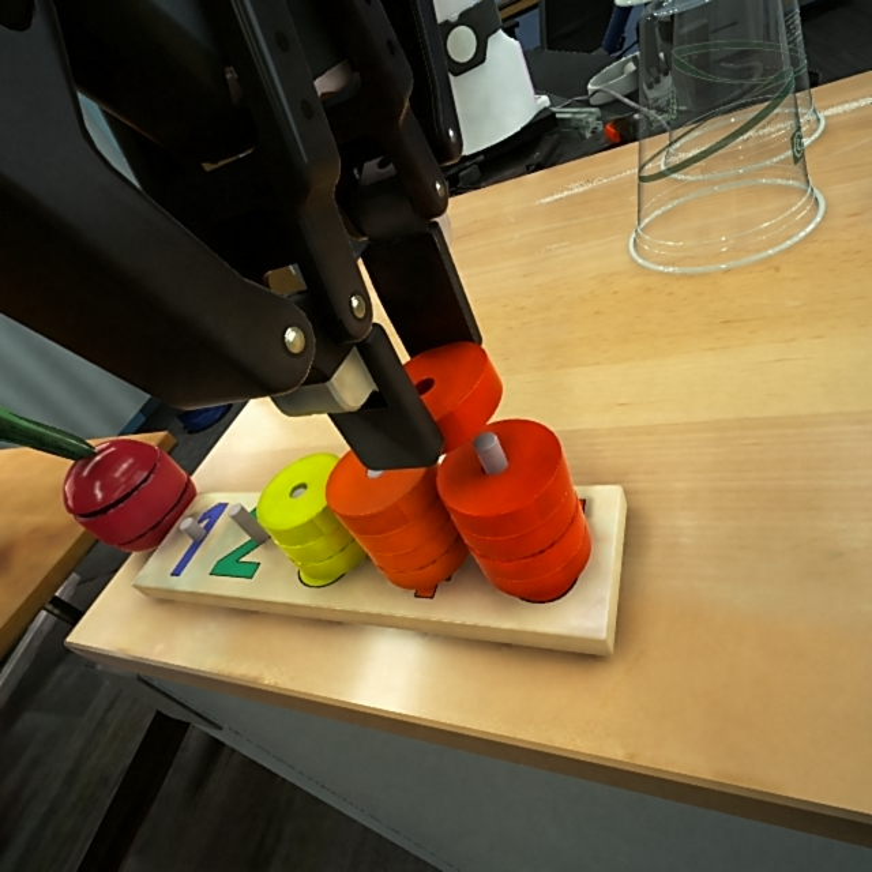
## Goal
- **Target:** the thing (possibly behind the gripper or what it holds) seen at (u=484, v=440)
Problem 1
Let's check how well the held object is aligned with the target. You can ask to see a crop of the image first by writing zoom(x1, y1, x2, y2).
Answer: zoom(340, 320, 550, 530)
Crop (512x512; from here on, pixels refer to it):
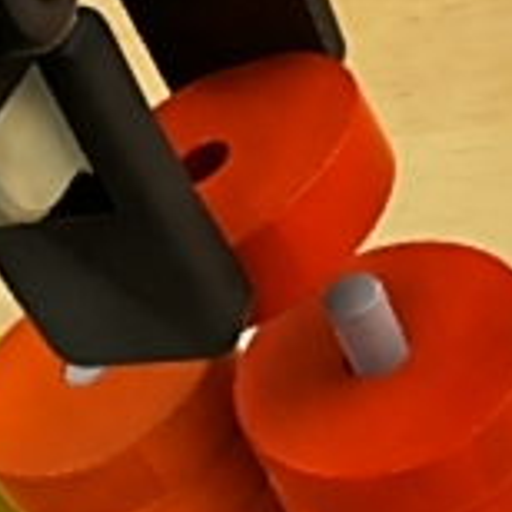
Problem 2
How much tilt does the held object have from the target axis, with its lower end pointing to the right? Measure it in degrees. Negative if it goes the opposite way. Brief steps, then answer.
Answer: Lower end at (245, 228)
10 mm back along its center line: (200, 161)
If it were straight, that would be at (210, 160)
The difference has a component of 9.3 px to the left
At about 9.38 px/mm, that's 9.3 / 9.38 = 1.0 mm
Its tail end leans asin(1.0 / 10) = 6° that way, so its lower end points to the right
Answer: 6
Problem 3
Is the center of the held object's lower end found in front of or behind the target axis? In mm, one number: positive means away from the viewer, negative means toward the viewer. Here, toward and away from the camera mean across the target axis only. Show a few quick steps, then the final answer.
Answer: Lower end at (245, 228), target at (349, 292)
Gap along the axis ≈ 9.2 mm
Pushed straight on, it lands at (274, 286)
Its miss has a component of 38.6 px away from the viewer
Scale that way ≈ 5.58 px/mm
Offset = 38.6 / 5.58 = 6.9 mm
Answer: 6.9
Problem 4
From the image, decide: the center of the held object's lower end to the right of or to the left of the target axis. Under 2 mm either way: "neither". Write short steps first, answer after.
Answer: Lower end at (245, 228), target at (349, 292)
Gap along the axis ≈ 9.2 mm
Pushed straight on, it lands at (274, 286)
Its miss has a component of 64.6 px to the left
Scale that way ≈ 8.88 px/mm
Offset = 64.6 / 8.88 = 7.3 mm
Answer: Left
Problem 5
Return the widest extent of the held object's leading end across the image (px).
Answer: 334
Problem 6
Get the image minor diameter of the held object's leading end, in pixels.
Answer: 171
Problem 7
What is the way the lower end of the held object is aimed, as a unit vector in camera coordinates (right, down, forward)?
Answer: [0.48, 0.70, 0.53]
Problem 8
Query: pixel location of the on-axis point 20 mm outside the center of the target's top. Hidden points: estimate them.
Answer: (286, 155)
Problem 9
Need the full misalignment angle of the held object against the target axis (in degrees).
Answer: 7
